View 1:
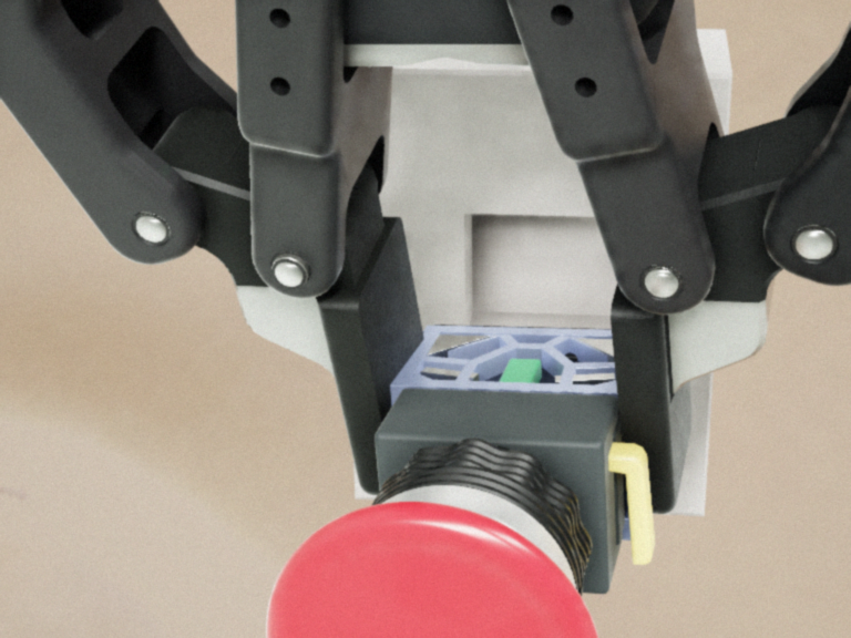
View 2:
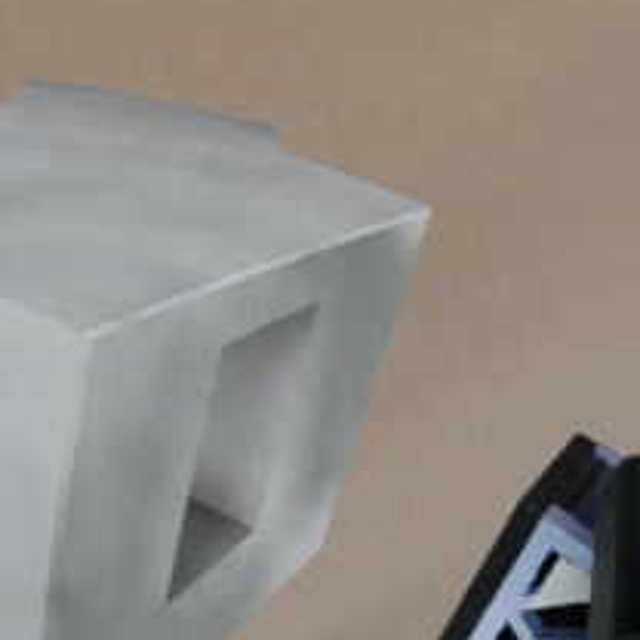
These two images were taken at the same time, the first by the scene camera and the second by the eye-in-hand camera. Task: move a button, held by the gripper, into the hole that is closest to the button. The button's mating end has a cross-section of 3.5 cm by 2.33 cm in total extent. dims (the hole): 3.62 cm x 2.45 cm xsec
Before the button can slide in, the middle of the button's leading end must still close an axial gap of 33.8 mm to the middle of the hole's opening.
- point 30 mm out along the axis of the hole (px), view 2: (456, 555)
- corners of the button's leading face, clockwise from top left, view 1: (431, 322), (654, 328), (657, 455), (441, 445)
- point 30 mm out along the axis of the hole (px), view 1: (558, 358)
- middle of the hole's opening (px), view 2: (241, 451)
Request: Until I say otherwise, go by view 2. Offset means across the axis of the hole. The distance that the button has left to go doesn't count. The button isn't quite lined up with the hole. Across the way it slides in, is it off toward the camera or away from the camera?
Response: away
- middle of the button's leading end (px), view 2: (487, 569)
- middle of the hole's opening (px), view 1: (567, 280)
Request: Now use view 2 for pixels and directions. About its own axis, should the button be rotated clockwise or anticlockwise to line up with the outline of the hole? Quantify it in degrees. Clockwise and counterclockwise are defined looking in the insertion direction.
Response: 4° clockwise
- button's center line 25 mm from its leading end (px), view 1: (514, 461)
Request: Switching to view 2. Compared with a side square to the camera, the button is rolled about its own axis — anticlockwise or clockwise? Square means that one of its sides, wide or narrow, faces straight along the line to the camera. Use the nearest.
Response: anticlockwise
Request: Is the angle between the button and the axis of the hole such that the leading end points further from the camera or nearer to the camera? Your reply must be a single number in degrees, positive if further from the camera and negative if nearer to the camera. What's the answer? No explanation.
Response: -1
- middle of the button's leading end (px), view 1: (544, 388)
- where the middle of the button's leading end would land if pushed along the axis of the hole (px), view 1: (556, 298)
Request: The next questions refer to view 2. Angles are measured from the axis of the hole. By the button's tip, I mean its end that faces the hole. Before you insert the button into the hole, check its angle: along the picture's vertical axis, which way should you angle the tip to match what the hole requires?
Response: Down
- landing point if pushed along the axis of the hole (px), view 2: (251, 454)
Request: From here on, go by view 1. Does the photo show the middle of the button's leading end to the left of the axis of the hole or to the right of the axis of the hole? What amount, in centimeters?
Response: 0.16 cm left
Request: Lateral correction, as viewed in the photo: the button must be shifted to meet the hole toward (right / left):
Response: Right
